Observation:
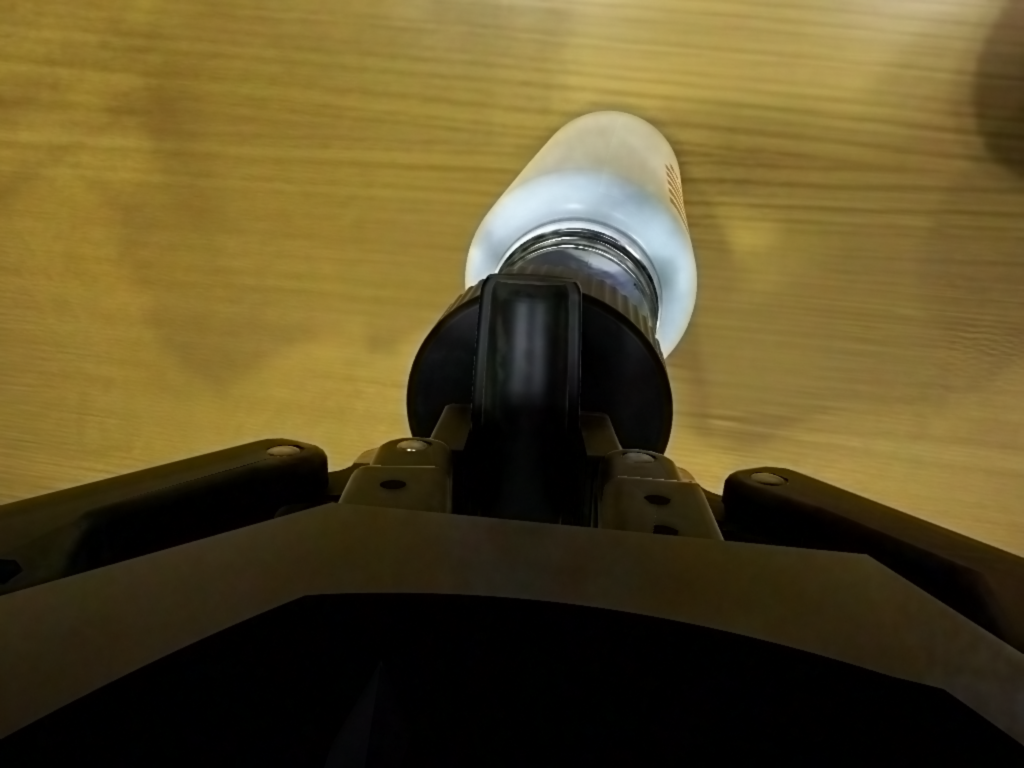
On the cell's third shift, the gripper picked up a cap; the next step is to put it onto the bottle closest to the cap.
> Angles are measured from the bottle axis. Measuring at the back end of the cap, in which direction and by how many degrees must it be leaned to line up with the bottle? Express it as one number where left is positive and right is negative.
+2°
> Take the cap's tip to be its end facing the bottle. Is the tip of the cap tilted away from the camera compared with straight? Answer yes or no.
yes
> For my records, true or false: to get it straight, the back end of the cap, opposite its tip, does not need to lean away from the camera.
False
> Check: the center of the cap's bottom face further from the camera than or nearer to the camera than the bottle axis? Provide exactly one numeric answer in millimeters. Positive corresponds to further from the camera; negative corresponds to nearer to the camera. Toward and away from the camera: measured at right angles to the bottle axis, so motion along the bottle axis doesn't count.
-3
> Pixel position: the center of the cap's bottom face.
(543, 382)
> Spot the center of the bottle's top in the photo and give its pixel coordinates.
(568, 326)
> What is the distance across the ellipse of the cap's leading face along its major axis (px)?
240
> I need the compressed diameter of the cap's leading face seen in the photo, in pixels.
221
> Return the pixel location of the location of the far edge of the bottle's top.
(547, 397)
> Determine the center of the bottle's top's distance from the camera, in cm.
24.7 cm
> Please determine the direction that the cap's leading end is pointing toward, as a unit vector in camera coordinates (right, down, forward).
[0.11, -0.38, 0.92]
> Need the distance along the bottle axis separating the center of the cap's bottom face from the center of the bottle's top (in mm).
50
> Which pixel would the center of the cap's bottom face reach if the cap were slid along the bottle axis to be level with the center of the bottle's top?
(563, 317)
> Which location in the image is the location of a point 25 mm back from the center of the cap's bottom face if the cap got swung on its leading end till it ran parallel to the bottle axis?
(529, 427)
